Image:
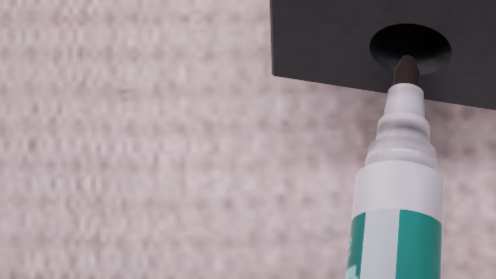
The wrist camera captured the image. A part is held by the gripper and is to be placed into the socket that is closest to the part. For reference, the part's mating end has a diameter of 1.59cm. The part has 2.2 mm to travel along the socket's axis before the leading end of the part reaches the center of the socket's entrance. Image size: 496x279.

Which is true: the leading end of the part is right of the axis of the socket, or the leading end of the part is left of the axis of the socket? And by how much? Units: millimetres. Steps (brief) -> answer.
Leading end at (408, 57), socket at (410, 50)
Gap along the axis ≈ 2.2 mm
Pushed straight in, it lands at (409, 48)
Its miss has a component of 1.6 px left
Scale that way ≈ 5.03 px/mm
Offset = 1.6 / 5.03 = 0.3 mm
Answer: 0.3 mm left
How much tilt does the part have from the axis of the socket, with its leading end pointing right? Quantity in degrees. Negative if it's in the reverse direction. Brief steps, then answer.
Leading end at (408, 57)
30 mm back along its center line: (399, 196)
If it were straight, that would be at (393, 193)
The difference has a component of 6.2 px right
At about 5.71 px/mm, that's 6.2 / 5.71 = 1.1 mm
Its rear end leans asin(1.1 / 30) = 2° that way, so its leading end points left
Answer: -2
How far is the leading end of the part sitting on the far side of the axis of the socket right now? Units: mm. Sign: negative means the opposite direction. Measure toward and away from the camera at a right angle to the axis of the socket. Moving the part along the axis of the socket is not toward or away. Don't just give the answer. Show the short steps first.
Leading end at (408, 57), socket at (410, 50)
Gap along the axis ≈ 2.2 mm
Pushed straight in, it lands at (409, 48)
Its miss has a component of 1.8 px towards the camera
Scale that way ≈ 3.14 px/mm
Offset = 1.8 / 3.14 = 0.6 mm
Answer: -0.6
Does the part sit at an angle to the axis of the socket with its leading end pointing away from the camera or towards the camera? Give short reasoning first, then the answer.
If it were straight, the part would be seen about 52° from end-on
It's seen about 55° from end-on
Its rear end leans 55 - 52 = 3° away from the camera, so its leading end points towards the camera
Answer: Towards
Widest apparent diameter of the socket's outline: 83 px
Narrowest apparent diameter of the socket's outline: 51 px
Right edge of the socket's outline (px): (451, 55)
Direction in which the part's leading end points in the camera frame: [0.06, -0.86, 0.51]
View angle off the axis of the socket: 52 deg
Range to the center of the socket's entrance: 14.4 cm
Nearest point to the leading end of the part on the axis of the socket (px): (409, 59)
